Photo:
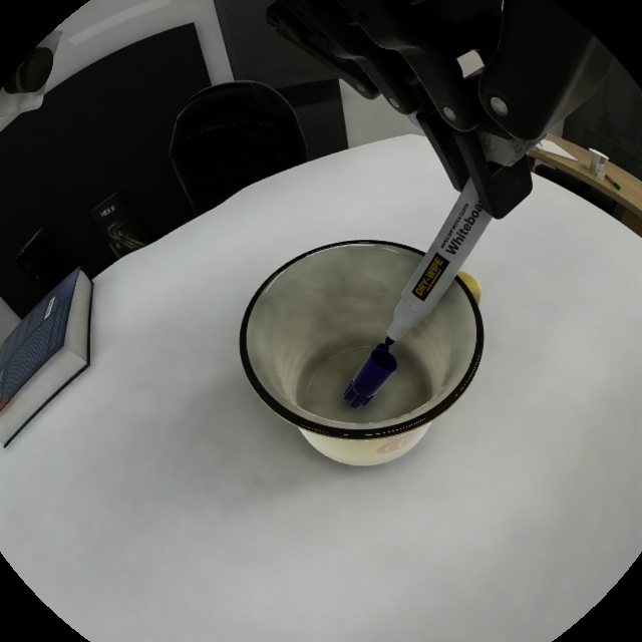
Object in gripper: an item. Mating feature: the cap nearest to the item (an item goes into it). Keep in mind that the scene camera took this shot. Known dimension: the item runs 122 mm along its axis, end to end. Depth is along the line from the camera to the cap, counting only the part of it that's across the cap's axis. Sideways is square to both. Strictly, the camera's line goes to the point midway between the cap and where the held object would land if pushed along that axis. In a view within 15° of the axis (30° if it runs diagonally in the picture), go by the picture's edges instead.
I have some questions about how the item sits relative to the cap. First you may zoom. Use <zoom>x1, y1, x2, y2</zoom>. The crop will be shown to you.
<zoom>330, 270, 440, 380</zoom>
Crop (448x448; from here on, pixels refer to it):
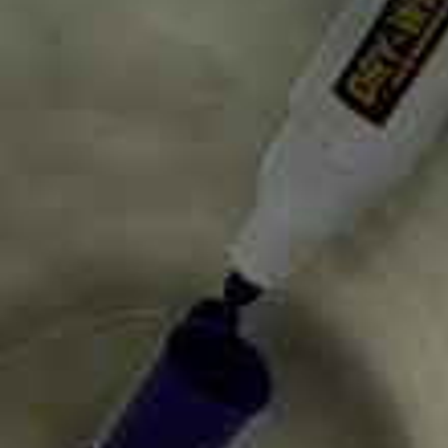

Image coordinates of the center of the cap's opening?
(221, 365)

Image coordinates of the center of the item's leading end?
(227, 307)

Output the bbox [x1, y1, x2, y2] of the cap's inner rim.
[174, 326, 266, 407]

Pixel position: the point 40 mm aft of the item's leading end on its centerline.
(405, 49)

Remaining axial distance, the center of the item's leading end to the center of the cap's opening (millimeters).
8.0 mm

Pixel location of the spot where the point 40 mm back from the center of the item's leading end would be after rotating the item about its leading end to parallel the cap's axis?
(403, 48)

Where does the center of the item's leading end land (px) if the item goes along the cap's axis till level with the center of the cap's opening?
(197, 349)
